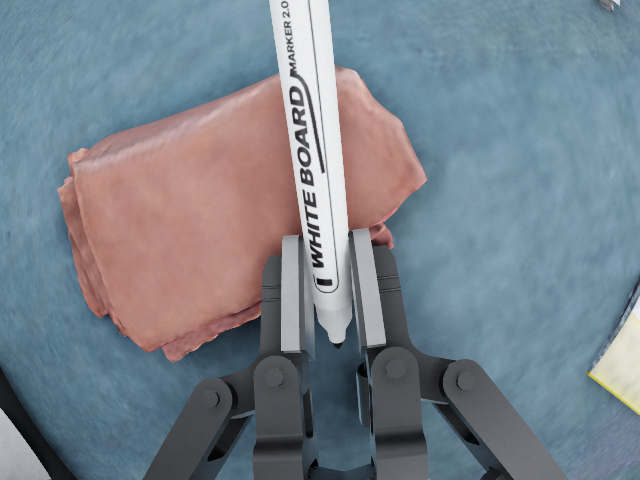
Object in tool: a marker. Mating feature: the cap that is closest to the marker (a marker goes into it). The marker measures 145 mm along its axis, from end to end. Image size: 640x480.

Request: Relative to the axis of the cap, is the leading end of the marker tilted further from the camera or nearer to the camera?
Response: Further
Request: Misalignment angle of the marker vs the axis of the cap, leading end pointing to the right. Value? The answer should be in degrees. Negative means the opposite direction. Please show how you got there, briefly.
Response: Leading end at (338, 347)
50 mm back along its center line: (326, 238)
If it were straight, that would be at (323, 226)
The difference has a component of 3.7 px to the right
At about 3.0 px/mm, that's 3.7 / 3.0 = 1.2 mm
Its back end leans asin(1.2 / 50) = 1° that way, so its leading end points to the left
So: -1
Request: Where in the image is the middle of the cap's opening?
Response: (373, 368)
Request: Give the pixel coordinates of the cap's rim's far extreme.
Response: (372, 360)
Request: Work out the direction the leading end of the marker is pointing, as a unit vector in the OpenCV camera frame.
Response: [0.11, 0.88, 0.46]
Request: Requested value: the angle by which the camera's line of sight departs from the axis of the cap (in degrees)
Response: 53
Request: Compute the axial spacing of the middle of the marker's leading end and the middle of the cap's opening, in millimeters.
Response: 12.2
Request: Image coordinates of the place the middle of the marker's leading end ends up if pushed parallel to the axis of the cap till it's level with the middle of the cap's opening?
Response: (341, 371)
